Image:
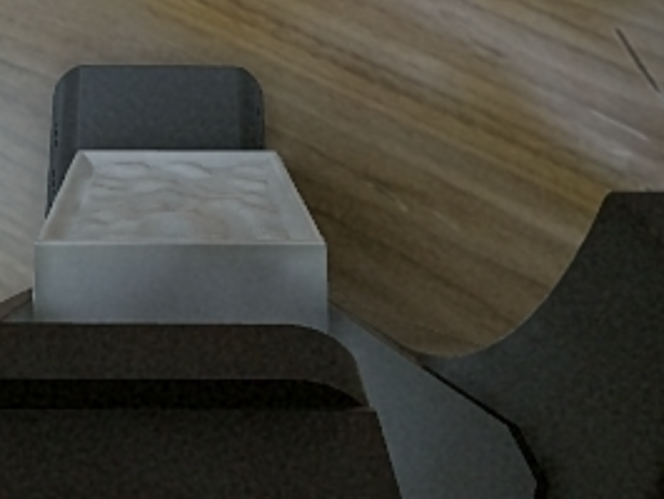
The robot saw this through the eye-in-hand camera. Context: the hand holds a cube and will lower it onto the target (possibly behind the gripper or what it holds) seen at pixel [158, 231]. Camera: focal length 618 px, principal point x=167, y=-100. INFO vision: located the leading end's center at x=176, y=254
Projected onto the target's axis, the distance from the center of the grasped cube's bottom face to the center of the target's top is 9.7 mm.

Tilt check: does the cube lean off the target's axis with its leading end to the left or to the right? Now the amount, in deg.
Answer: 3° right
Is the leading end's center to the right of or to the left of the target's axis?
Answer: right
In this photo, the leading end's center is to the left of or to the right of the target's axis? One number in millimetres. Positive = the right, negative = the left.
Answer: 4.4
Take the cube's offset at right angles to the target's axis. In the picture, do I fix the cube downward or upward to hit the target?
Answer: Fix it upward in the picture.
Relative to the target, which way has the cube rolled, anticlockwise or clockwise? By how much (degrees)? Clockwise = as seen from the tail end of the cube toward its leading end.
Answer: 0°
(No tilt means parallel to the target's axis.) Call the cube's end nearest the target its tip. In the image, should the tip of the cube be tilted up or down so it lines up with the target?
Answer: down
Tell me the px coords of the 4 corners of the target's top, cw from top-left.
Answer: x=74, y=63, x=243, y=65, x=259, y=432, x=54, y=436
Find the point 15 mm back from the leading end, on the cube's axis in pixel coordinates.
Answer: x=177, y=285
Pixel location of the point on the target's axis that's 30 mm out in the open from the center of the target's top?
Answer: x=163, y=248
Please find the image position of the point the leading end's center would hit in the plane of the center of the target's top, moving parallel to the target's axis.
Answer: x=174, y=248
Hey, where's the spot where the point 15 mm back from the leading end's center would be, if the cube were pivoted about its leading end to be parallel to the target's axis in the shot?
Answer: x=180, y=265
